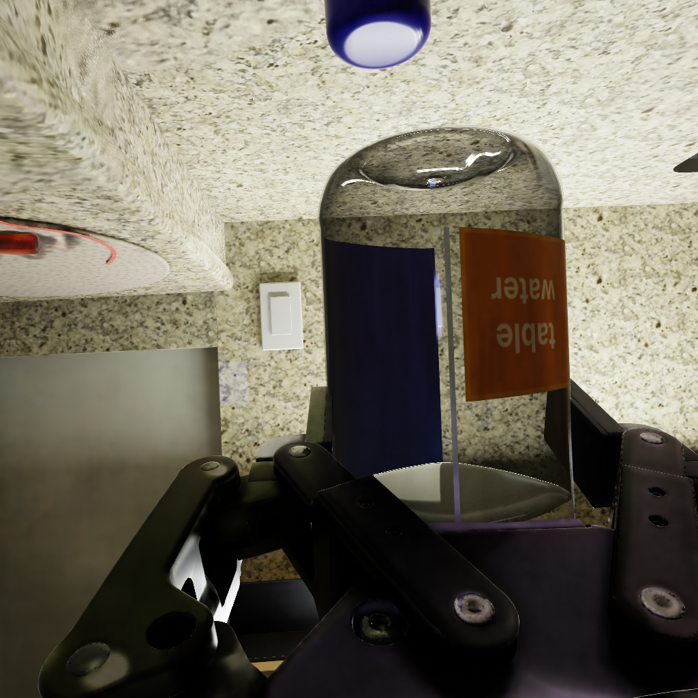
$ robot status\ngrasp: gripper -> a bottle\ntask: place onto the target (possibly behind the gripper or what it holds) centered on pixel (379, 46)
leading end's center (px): (434, 159)
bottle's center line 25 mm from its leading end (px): (437, 245)
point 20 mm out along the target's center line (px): (383, 112)
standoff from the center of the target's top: 33.9 mm
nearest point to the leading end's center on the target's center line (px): (385, 159)
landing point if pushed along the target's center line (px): (427, 48)
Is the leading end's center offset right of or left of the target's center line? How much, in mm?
right, 14.0 mm
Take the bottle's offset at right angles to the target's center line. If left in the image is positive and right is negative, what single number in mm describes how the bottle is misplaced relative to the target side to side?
-14.0 mm
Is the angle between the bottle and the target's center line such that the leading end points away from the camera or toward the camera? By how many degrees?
toward, 4°
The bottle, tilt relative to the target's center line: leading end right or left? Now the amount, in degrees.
right, 1°
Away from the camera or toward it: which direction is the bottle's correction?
Toward the camera.
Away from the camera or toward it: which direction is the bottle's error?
Away from the camera.
